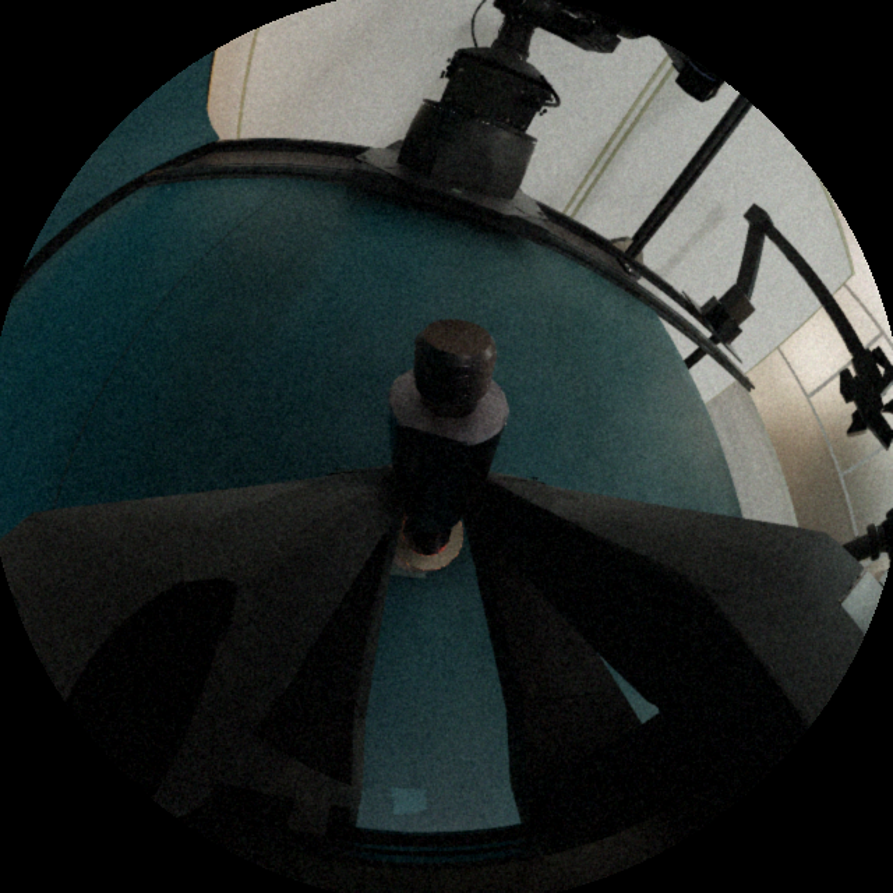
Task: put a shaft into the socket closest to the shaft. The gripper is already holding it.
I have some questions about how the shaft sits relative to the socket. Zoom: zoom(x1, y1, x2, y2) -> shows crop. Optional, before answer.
zoom(380, 450, 530, 600)
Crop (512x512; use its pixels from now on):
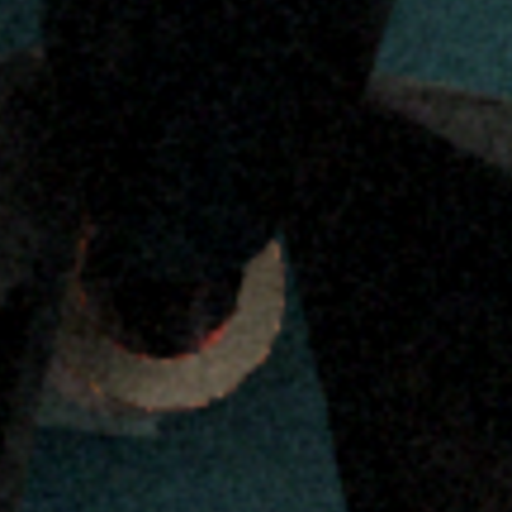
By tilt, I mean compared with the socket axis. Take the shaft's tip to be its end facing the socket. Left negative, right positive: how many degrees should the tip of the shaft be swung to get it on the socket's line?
-13°
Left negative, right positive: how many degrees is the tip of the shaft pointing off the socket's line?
13°
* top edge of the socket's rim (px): (162, 198)
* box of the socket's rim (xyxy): [79, 198, 237, 358]
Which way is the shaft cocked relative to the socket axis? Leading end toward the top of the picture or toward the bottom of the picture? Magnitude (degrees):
down, 10°
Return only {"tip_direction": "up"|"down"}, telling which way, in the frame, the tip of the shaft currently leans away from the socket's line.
{"tip_direction": "down"}
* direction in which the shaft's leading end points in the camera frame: [-0.10, 0.63, 0.77]
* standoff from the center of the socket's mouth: 4.5 mm
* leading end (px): (173, 289)
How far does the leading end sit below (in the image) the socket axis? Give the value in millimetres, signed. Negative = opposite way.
2.2
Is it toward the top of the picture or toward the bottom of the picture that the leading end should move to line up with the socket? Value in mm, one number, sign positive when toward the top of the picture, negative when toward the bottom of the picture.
2.2
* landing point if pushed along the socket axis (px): (159, 300)
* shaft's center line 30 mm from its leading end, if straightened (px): (306, 190)
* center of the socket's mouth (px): (160, 277)
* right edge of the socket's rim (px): (238, 284)
